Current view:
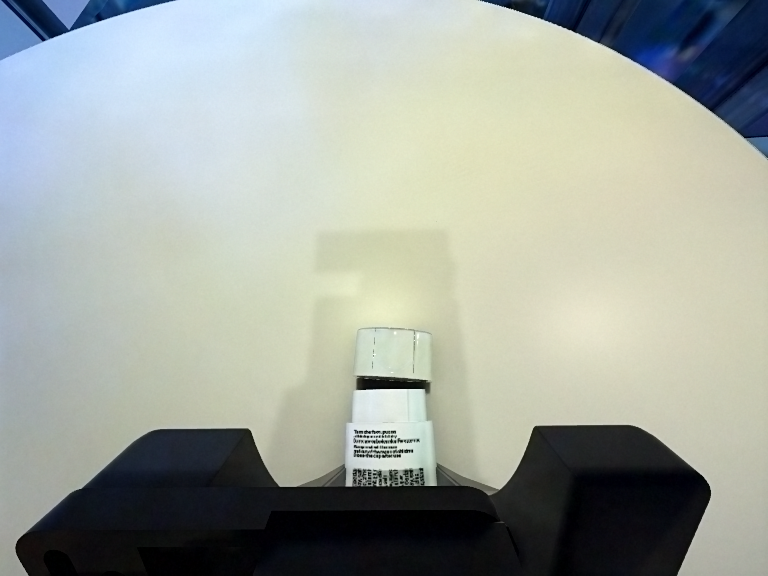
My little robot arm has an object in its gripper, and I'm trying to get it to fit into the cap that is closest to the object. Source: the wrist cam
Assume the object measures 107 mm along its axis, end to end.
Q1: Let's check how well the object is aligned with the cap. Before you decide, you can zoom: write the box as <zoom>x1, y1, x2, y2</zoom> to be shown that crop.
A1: <zoom>330, 330, 480, 480</zoom>
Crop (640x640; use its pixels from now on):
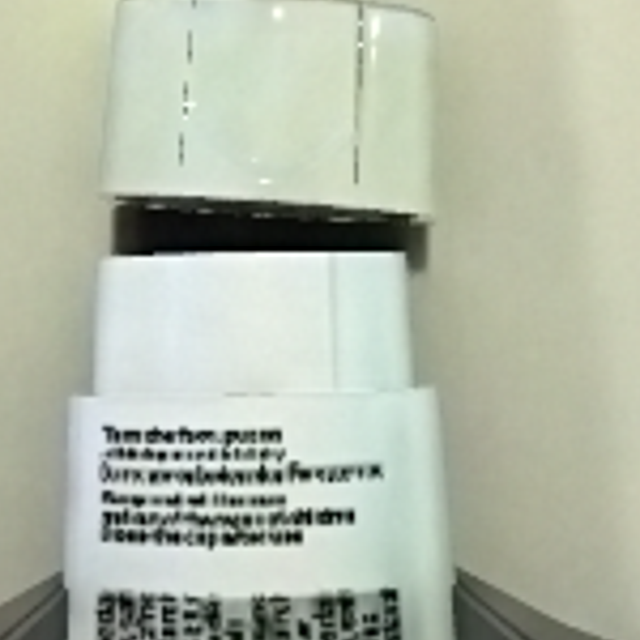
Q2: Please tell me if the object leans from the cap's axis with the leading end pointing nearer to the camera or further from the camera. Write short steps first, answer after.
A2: If it were straight, the object would be seen about 89° from end-on
It's seen about 87° from end-on
Its back end leans 89 - 87 = 2° nearer to the camera, so its leading end points further from the camera
So: further
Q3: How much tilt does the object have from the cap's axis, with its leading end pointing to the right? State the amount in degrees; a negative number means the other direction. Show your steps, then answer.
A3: Leading end at [251, 258]
30 mm back along its center line: [258, 527]
If it were straight, that would be at [237, 525]
The difference has a component of 20.6 px to the right
At about 8.34 px/mm, that's 20.6 / 8.34 = 2.5 mm
Its back end leans asin(2.5 / 30) = 5° that way, so its leading end points to the left
So: -5
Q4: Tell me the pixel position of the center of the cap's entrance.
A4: [265, 208]
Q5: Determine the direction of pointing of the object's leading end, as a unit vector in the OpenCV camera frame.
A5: [-0.02, -0.91, 0.42]
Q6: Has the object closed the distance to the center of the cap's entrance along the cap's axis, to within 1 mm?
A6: no
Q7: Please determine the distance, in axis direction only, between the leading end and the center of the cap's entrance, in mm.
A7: 6.5 mm
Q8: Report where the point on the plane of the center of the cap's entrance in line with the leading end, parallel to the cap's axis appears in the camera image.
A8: [254, 206]
